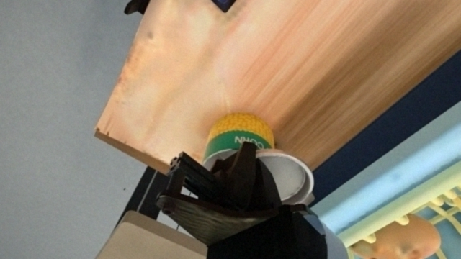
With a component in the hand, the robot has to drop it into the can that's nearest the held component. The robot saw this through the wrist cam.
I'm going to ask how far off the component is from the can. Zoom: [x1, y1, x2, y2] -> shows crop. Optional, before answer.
[140, 40, 350, 250]
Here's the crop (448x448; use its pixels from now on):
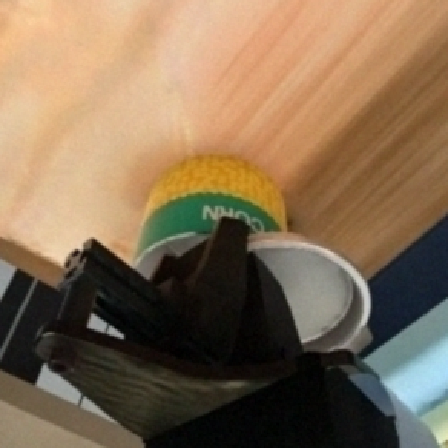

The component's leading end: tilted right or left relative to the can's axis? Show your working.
Leading end at (273, 292)
10 mm back along its center line: (274, 314)
If it were straight, that would be at (274, 313)
The difference has a component of 1.0 px right
At about 3.08 px/mm, that's 1.0 / 3.08 = 0.3 mm
Its rear end leans asin(0.3 / 10) = 2° that way, so its leading end points left
Answer: Left

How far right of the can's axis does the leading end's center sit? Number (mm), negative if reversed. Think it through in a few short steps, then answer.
Leading end at (273, 292), can at (207, 298)
Gap along the axis ≈ 3.4 mm
Pushed straight in, it lands at (272, 285)
Its miss has a component of 64.5 px right
Scale that way ≈ 2.84 px/mm
Offset = 64.5 / 2.84 = 22.7 mm
Answer: 22.7

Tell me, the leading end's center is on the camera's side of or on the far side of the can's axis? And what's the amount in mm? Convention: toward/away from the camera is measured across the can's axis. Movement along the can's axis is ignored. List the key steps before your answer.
Leading end at (273, 292), can at (207, 298)
Gap along the axis ≈ 3.4 mm
Pushed straight in, it lands at (272, 285)
Its miss has a component of 16.3 px towards the camera
Scale that way ≈ 2.08 px/mm
Offset = 16.3 / 2.08 = 7.8 mm
Answer: 7.8 mm to the camera's side

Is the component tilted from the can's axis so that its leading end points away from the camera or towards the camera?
Towards

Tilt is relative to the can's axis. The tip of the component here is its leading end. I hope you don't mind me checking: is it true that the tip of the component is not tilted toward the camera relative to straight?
No

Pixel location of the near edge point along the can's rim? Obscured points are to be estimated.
(206, 235)

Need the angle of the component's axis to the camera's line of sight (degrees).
46

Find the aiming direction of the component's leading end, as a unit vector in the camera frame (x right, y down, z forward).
[0.06, -0.59, 0.81]

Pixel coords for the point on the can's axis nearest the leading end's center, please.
(207, 305)
